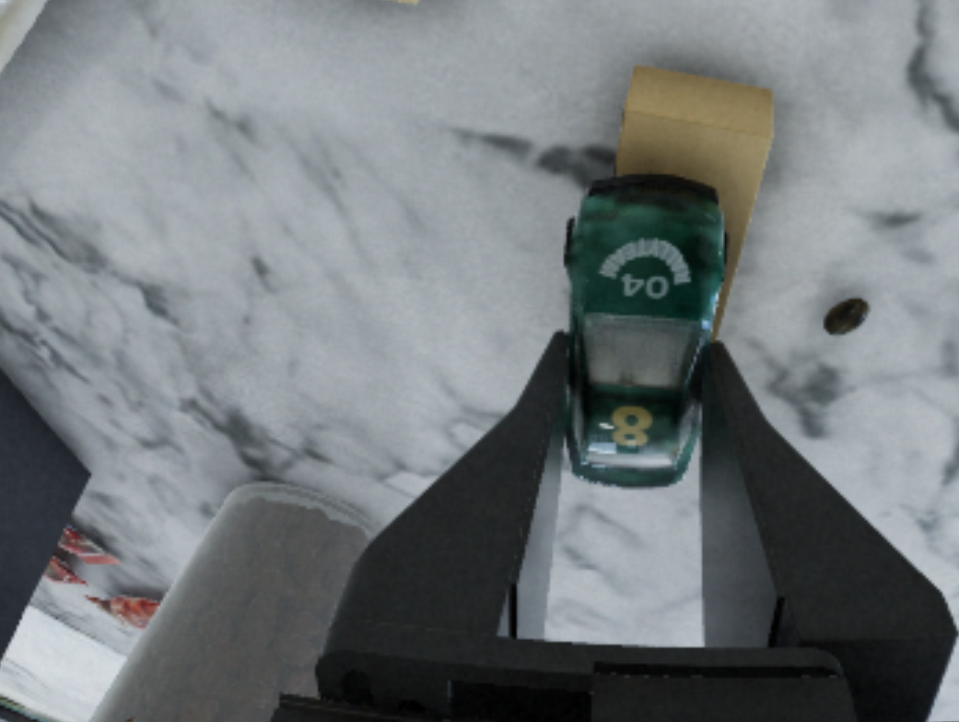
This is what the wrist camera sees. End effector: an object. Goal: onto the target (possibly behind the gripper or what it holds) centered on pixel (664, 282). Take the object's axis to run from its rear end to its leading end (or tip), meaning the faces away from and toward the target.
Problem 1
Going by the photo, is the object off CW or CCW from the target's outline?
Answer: It's off 4° CCW.

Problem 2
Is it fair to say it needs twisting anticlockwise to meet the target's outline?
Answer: No

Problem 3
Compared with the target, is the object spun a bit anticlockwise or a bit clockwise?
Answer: anticlockwise

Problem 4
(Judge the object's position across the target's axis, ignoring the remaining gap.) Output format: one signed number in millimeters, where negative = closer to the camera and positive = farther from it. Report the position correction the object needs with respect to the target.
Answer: -4

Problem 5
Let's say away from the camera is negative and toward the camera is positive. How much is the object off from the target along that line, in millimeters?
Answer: -4 mm

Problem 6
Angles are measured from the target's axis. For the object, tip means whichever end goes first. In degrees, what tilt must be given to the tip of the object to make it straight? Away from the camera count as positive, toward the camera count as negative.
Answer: -3°

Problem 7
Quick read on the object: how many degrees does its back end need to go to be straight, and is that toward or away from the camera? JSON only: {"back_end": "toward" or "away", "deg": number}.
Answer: {"back_end": "away", "deg": 3}

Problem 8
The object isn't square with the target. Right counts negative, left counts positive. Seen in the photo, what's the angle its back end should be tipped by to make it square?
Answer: 6°

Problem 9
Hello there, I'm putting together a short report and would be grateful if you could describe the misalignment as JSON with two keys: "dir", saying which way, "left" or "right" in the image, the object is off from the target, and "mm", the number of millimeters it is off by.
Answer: {"dir": "left", "mm": 4}

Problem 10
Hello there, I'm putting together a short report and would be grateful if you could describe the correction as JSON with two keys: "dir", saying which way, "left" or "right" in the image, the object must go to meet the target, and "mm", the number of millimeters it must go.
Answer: {"dir": "right", "mm": 4}

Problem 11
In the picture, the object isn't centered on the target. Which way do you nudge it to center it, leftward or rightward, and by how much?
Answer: Rightward, 4 mm
